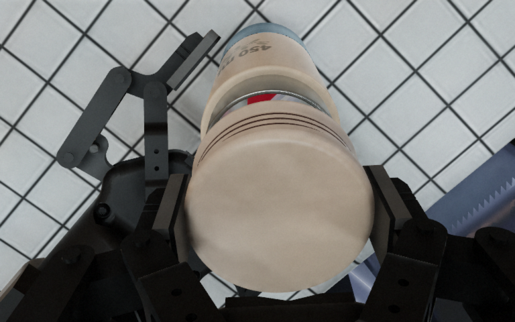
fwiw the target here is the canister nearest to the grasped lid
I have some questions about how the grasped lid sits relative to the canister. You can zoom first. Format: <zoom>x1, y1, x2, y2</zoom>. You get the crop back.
<zoom>160, 60, 400, 300</zoom>
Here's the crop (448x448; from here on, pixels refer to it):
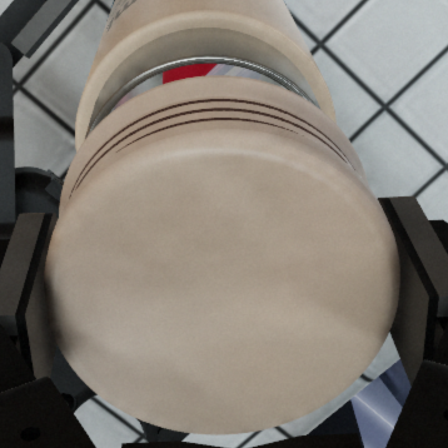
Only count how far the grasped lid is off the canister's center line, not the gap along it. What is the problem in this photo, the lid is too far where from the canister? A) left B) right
B
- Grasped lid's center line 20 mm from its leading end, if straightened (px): (218, 266)
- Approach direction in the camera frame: [0.00, -0.40, 0.92]
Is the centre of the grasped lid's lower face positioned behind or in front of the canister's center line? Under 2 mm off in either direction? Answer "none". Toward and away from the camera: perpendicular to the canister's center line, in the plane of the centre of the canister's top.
Behind
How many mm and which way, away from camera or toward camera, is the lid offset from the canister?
4 mm away from the camera.
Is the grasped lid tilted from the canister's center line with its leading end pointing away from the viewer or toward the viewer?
Toward
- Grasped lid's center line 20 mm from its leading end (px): (220, 272)
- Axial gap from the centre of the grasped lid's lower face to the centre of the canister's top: 11 mm
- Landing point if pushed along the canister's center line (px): (213, 200)
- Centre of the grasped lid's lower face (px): (214, 221)
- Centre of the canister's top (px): (208, 181)
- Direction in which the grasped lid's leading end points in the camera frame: [-0.02, -0.45, 0.89]
